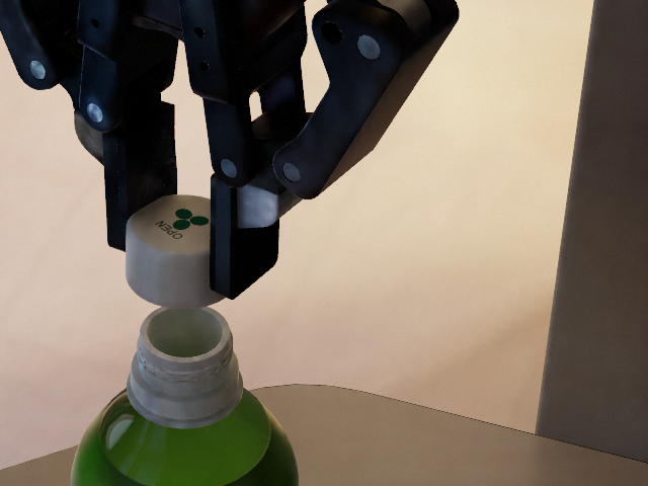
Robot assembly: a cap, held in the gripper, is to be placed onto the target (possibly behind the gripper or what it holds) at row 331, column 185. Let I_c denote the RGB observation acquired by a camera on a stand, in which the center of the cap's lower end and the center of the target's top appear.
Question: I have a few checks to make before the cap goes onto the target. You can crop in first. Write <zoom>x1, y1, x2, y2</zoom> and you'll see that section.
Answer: <zoom>50, 206, 330, 486</zoom>
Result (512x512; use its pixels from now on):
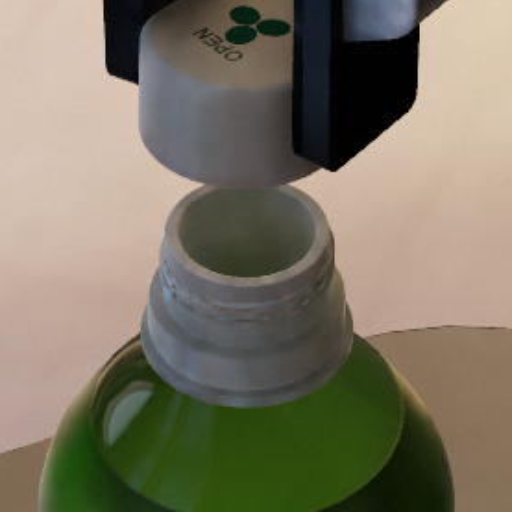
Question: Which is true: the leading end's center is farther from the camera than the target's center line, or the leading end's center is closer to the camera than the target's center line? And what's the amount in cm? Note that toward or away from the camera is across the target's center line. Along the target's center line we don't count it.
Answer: closer, 0.91 cm
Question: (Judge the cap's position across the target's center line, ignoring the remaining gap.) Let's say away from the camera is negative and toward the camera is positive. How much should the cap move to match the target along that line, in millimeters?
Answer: -9.1 mm
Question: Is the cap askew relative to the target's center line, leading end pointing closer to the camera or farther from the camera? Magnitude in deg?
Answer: closer, 5 degrees
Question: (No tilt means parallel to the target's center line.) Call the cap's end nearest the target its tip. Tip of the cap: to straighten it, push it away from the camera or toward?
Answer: Away
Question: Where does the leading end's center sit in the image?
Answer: [242, 132]
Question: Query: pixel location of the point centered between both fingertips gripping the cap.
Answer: [260, 92]
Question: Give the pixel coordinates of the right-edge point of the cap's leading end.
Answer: [346, 134]
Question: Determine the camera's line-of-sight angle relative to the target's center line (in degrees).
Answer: 48 degrees
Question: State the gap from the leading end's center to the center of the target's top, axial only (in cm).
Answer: 2.72 cm
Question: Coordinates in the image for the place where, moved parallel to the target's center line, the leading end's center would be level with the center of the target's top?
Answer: [242, 270]
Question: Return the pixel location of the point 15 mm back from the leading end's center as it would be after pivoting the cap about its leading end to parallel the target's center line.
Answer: [242, 52]
